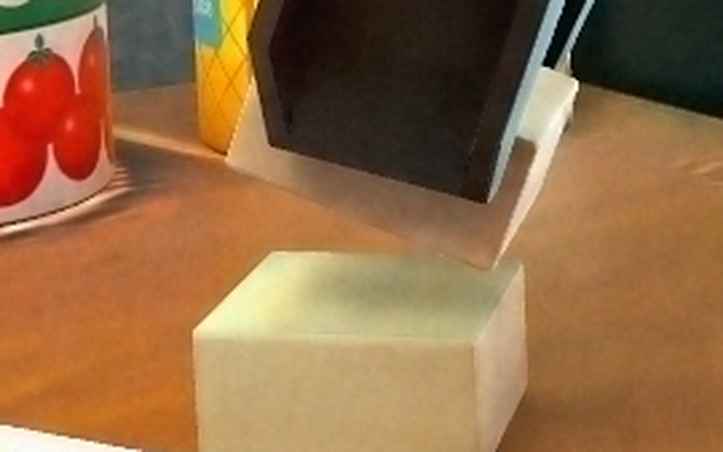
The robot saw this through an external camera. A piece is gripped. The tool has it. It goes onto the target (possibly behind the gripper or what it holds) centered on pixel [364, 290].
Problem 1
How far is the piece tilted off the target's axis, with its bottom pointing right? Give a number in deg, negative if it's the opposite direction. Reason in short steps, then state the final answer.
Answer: Bottom at (388, 182)
10 mm back along its center line: (418, 98)
If it were straight, that would be at (384, 91)
The difference has a component of 33.6 px right
At about 9.38 px/mm, that's 33.6 / 9.38 = 3.6 mm
Its top leans asin(3.6 / 10) = 21° that way, so its bottom points left
Final answer: -21

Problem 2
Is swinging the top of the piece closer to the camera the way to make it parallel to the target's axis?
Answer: No

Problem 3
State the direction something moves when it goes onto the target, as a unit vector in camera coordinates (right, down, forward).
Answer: [0.04, 0.99, 0.15]

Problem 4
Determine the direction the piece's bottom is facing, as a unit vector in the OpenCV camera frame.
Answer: [-0.32, 0.92, 0.22]

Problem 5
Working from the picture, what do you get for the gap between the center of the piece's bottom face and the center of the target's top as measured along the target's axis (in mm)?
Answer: 11.4

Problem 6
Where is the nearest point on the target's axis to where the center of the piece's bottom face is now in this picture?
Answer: (359, 187)

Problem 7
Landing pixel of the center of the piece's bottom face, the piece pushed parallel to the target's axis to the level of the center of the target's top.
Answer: (392, 285)
